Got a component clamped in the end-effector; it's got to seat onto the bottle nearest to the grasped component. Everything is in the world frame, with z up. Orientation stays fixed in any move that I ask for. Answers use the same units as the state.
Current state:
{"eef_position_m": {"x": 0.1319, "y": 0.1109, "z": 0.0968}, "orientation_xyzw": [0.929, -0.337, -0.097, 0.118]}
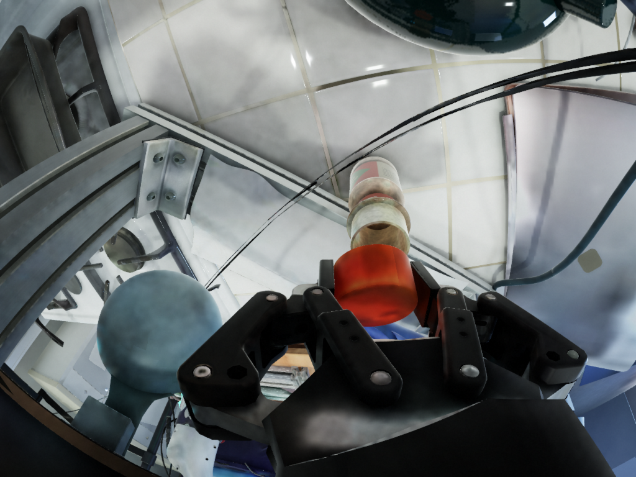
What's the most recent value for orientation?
[0.929, -0.337, -0.097, 0.118]
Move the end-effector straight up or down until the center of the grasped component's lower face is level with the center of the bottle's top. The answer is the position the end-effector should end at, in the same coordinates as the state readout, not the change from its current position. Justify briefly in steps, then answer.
Now at {"x": 0.1319, "y": 0.1109, "z": 0.0968}
Move by {"x": 0.0000, "y": 0.0000, "z": -0.0272}
x: 0.1319 + 0.0000 = 0.1319
y: 0.1109 + 0.0000 = 0.1109
z: 0.0968 - 0.0272 = 0.0696
Final answer: {"x": 0.1319, "y": 0.1109, "z": 0.0696}
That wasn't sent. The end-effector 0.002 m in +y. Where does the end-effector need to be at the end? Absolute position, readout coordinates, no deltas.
{"x": 0.1319, "y": 0.1129, "z": 0.0968}
